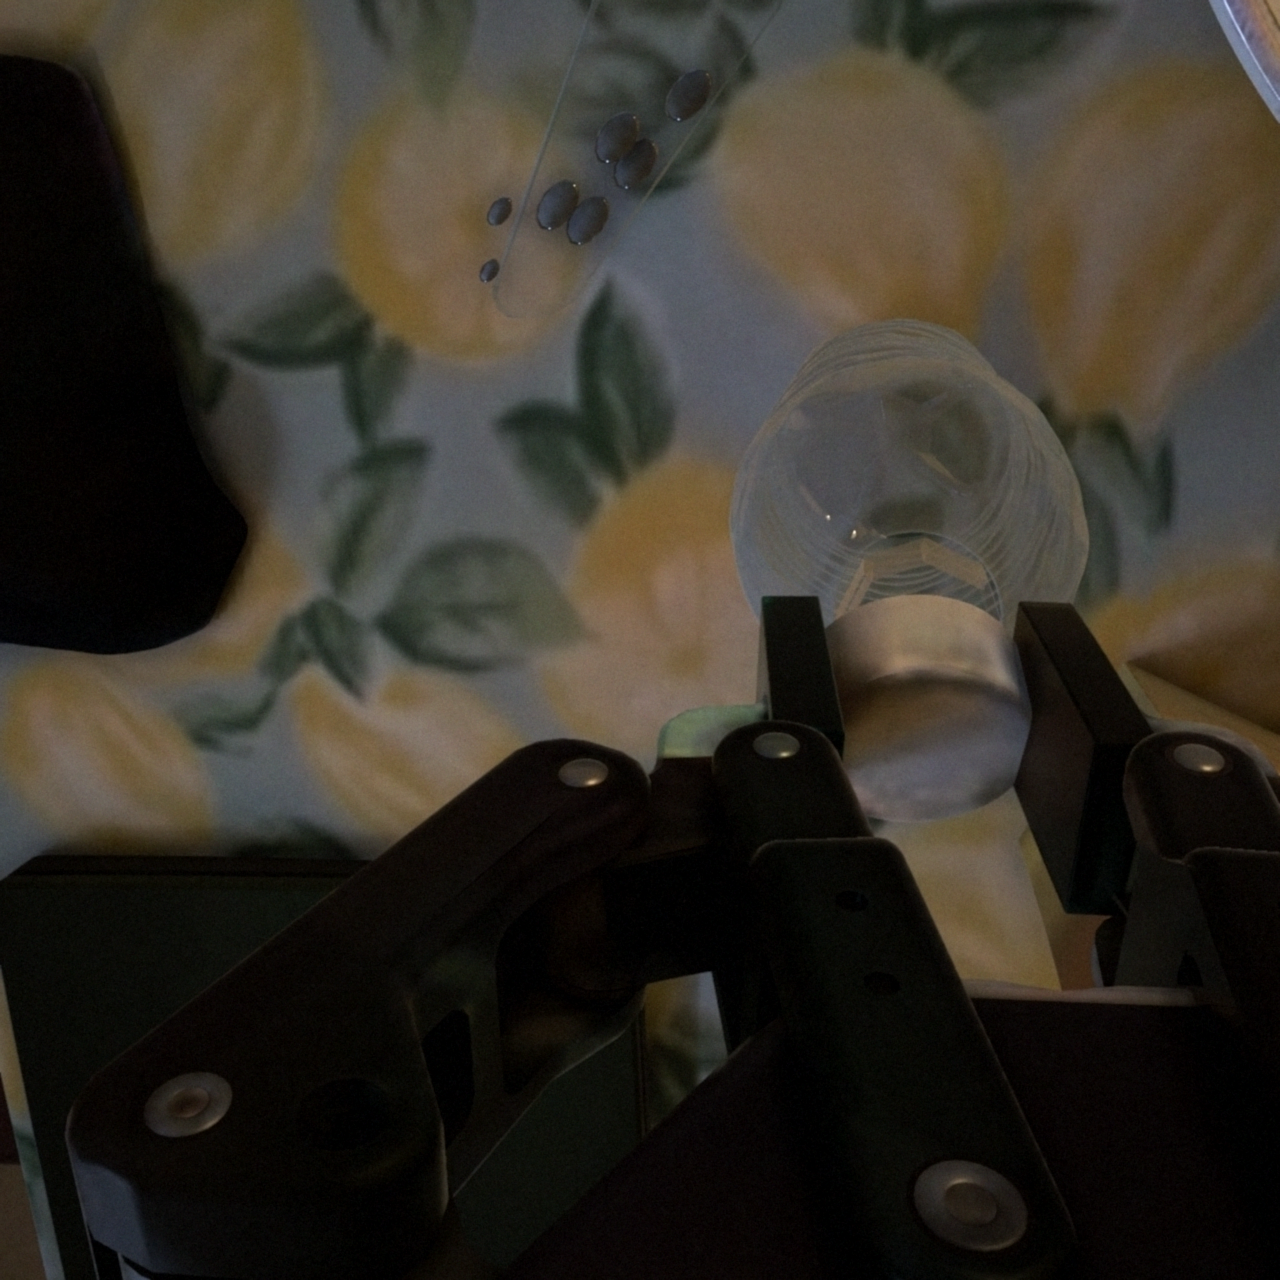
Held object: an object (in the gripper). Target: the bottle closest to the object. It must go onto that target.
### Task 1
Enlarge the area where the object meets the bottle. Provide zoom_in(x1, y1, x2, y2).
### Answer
zoom_in(730, 490, 1150, 910)
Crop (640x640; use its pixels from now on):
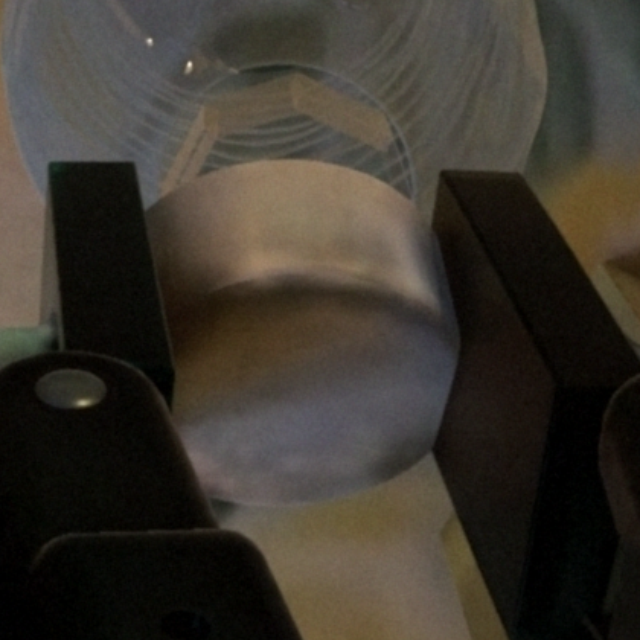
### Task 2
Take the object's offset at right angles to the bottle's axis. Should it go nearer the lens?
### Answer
Yes
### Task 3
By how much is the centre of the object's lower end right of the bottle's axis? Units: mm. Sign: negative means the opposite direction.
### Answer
-2.1
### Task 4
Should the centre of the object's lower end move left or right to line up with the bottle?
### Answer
Right
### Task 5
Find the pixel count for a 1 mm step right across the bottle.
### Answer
11.4
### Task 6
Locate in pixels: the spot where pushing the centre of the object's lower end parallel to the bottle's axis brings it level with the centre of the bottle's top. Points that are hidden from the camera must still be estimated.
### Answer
[268, 242]
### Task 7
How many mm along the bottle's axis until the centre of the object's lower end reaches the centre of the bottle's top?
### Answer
10.7 mm
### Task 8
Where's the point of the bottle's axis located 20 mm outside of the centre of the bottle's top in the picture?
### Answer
[299, 290]
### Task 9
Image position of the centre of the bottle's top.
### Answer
[289, 221]
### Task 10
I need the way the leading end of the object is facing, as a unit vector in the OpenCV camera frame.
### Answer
[0.05, -0.68, 0.74]
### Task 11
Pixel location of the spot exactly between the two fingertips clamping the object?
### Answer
[273, 269]
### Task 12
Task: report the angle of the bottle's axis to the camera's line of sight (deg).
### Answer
16.1°
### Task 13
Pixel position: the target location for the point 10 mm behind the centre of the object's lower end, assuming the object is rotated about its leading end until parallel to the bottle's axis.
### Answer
[276, 315]
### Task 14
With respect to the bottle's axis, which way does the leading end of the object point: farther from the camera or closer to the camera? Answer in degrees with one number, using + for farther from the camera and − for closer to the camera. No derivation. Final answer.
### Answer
-26.8
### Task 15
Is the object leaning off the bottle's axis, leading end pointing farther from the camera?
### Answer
No
